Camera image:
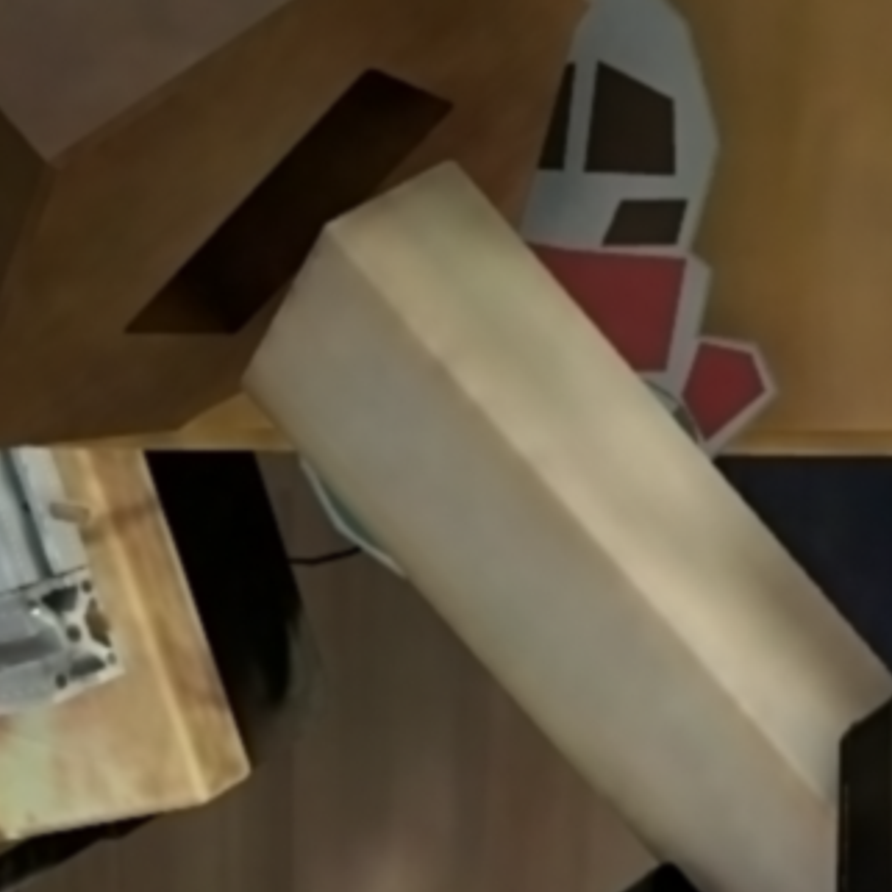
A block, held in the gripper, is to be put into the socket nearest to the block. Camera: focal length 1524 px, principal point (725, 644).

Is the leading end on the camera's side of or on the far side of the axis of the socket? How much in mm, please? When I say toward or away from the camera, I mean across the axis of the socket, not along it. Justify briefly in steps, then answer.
Leading end at (339, 274), socket at (295, 214)
Gap along the axis ≈ 5.8 mm
Pushed straight in, it lands at (292, 219)
Its miss has a component of 2.4 px away from the camera
Scale that way ≈ 4.53 px/mm
Offset = 2.4 / 4.53 = 0.5 mm
Final answer: 0.5 mm to the far side
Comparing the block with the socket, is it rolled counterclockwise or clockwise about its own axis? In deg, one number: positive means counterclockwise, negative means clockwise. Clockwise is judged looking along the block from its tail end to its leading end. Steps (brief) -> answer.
Across its leading end, its midline runs from (275, 310) to (399, 241)
Matched to the socket, that would run from (304, 274) to (371, 275)
So it's rolled about 36° counterclockwise
Final answer: 36
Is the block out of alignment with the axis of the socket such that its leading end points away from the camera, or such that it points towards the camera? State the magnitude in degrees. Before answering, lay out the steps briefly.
If it were straight, the block would be seen about 72° from end-on
It's seen about 75° from end-on
Its tail end leans 75 - 72 = 3° away from the camera, so its leading end points towards the camera
Final answer: 3° towards
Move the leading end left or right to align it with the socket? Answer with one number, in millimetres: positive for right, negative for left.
0.5
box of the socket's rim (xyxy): [119, 65, 456, 334]
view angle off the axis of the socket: 70°
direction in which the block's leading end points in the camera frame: [-0.65, -0.76, -0.08]
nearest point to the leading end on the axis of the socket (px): (343, 269)
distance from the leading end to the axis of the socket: 0.7 mm
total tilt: 3°
